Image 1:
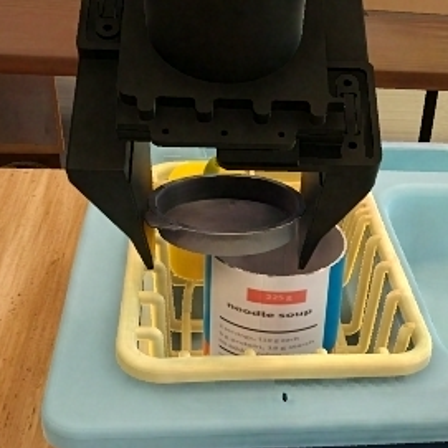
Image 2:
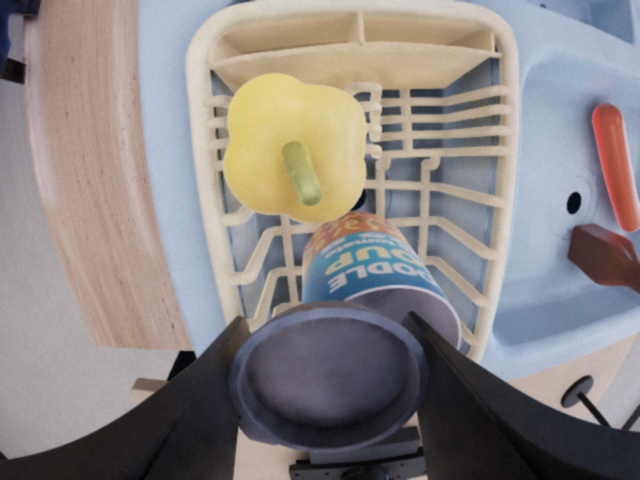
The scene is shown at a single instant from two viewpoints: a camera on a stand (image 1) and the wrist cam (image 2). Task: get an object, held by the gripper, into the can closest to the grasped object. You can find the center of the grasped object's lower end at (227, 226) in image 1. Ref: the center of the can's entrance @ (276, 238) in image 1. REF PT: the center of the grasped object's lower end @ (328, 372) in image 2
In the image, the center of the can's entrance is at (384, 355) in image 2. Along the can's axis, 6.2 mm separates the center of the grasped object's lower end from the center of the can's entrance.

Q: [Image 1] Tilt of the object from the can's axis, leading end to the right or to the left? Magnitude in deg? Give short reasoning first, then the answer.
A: Leading end at (227, 226)
10 mm back along its center line: (227, 204)
If it were straight, that would be at (228, 205)
The difference has a component of 0.5 px to the left
At about 2.39 px/mm, that's 0.5 / 2.39 = 0.2 mm
Its rear end leans asin(0.2 / 10) = 1° that way, so its leading end points to the right
=> 1° right
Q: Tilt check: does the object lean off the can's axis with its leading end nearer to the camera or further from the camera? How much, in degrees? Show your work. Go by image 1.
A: Leading end at (227, 226)
10 mm back along its center line: (227, 204)
If it were straight, that would be at (228, 205)
The difference has a component of 1.2 px further from the camera
At about 1.13 px/mm, that's 1.2 / 1.13 = 1.1 mm
Its rear end leans asin(1.1 / 10) = 6° that way, so its leading end points nearer to the camera
=> 6° nearer
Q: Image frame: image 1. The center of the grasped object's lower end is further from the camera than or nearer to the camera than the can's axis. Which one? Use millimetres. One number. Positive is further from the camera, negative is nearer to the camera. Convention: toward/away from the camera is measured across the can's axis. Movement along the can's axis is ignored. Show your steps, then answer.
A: Image 1: leading end at (227, 226), can at (276, 238)
Image 2: leading end at (328, 372), can at (384, 355)
Let g be the gap along the axis, d the offset away from image 1's camera, and s the offset to the right in image 1
s ≈ -21.4 mm
In image 1 it looks 4.1 mm out along the axis: 0.86 g + 0.51 d + 0.02 s = 4.1
In image 2 it looks 0.4 mm out along the axis: 0.71 g - 0.66 d + 0.25 s = 0.4
Solving: g = 6.4 mm, d = -1.9 mm
=> -1.9
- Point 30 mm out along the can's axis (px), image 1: (281, 177)
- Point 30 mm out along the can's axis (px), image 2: (403, 418)
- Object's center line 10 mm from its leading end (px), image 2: (329, 391)
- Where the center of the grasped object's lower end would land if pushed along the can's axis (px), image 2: (327, 361)
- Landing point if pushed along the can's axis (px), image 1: (227, 238)
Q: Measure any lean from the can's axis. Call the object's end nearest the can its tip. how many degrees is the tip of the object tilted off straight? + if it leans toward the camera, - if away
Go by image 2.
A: -6°
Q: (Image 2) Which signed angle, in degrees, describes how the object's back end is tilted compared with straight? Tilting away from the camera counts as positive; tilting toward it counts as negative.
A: -6°
